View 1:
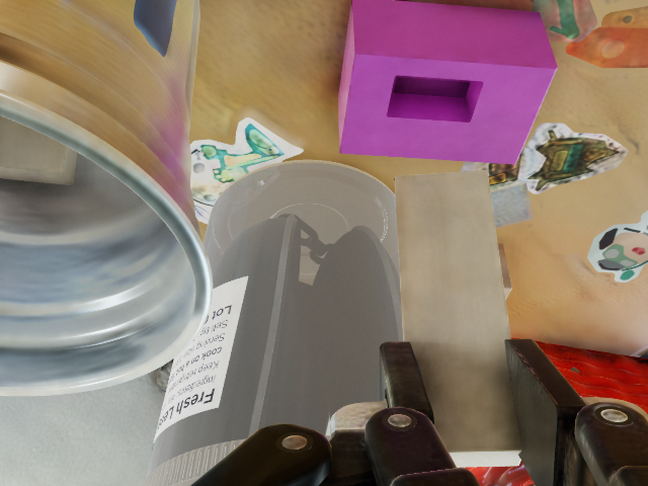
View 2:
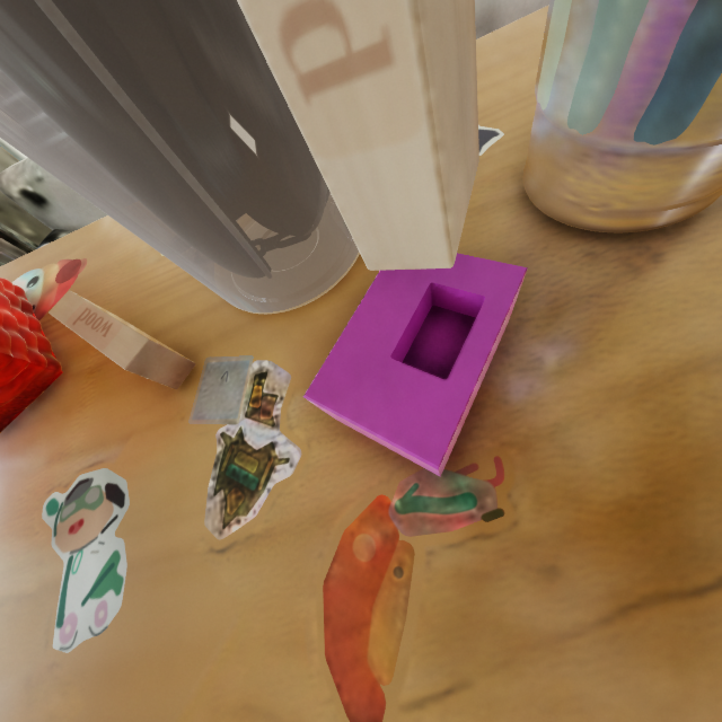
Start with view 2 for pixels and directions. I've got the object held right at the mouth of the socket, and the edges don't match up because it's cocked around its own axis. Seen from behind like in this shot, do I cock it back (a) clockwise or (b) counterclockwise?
a
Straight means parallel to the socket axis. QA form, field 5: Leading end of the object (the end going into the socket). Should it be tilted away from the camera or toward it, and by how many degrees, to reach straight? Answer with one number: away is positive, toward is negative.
3°
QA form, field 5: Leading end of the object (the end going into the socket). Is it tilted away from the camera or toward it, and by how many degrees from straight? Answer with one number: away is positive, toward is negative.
-3°
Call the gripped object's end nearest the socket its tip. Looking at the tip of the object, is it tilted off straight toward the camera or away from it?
Toward
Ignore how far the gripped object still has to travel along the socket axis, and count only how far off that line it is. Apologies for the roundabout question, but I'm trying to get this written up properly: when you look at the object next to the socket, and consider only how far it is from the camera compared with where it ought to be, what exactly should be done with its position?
Move it closer to the camera
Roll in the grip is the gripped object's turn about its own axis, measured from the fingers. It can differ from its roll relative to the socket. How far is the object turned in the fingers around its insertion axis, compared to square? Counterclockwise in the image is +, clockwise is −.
7°
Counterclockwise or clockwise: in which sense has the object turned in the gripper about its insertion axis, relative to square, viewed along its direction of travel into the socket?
Counterclockwise
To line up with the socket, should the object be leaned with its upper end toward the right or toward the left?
Its upper end should be leaned toward the right.
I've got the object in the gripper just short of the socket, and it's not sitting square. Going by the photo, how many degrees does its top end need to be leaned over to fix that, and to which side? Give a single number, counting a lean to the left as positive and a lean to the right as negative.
-7°
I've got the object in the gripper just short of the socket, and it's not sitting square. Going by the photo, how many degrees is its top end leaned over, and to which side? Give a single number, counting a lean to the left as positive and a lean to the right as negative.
7°
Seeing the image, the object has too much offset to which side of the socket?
The left
